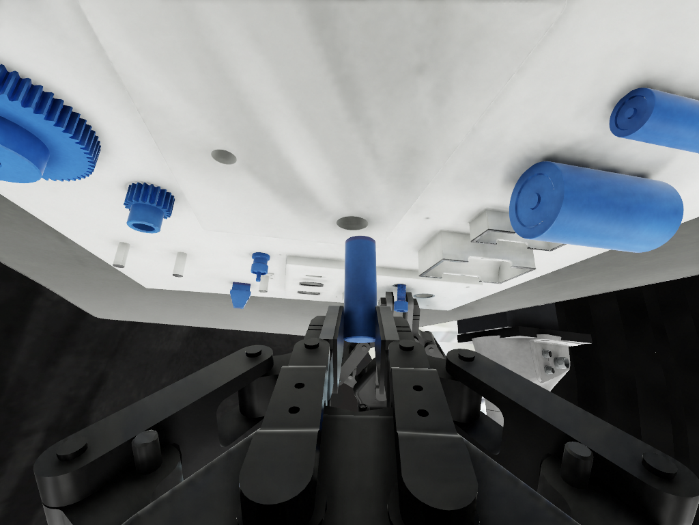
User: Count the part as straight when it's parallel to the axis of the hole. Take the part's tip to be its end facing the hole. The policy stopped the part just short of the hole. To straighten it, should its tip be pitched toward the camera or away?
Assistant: Its tip should be pitched toward the camera.
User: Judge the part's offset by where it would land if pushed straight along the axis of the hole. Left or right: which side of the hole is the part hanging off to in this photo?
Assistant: right
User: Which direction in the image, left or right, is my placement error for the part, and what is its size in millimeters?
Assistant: Right, 4.5 mm
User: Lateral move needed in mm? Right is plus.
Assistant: -4.5 mm
